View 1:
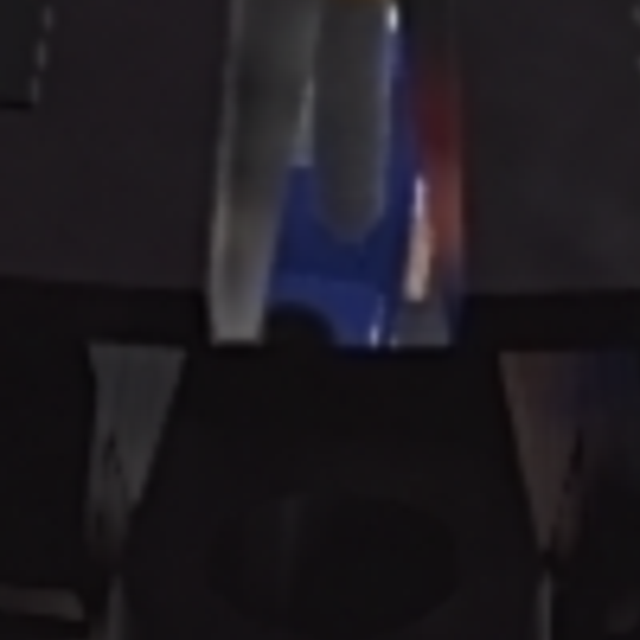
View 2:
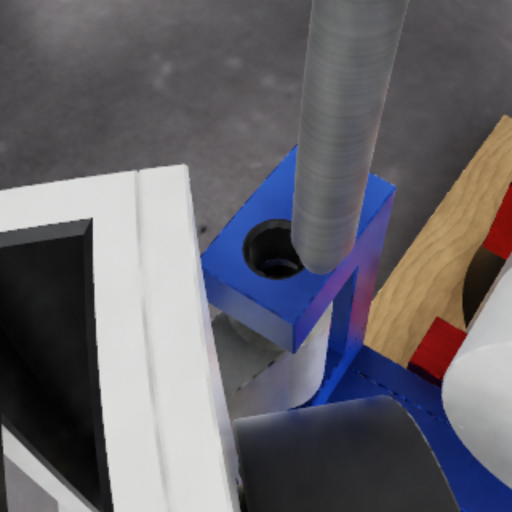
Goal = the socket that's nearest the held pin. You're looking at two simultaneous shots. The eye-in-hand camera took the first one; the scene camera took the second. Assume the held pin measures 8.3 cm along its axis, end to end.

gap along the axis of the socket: 12 mm
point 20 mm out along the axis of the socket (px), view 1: [285, 258]
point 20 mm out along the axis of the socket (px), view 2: [279, 152]
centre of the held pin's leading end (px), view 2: [320, 259]
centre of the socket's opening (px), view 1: [290, 340]
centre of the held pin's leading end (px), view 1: [347, 225]

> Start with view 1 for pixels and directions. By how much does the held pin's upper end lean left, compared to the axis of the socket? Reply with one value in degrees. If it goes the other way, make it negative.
0

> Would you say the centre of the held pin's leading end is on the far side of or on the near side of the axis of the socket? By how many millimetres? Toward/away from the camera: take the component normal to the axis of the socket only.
far side, 8 mm

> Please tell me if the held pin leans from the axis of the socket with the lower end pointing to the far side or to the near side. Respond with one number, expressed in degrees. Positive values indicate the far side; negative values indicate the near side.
-1

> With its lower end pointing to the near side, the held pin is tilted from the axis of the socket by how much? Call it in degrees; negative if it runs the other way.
1
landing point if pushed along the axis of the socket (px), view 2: [315, 307]
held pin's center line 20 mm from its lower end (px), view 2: [335, 149]
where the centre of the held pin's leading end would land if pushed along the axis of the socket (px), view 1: [348, 274]
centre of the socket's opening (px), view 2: [277, 248]

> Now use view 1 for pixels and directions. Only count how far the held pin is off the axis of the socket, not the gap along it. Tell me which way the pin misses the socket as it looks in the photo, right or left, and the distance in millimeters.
Right, 6 millimeters

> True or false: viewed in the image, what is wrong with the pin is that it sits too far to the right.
True
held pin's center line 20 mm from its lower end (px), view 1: [349, 125]
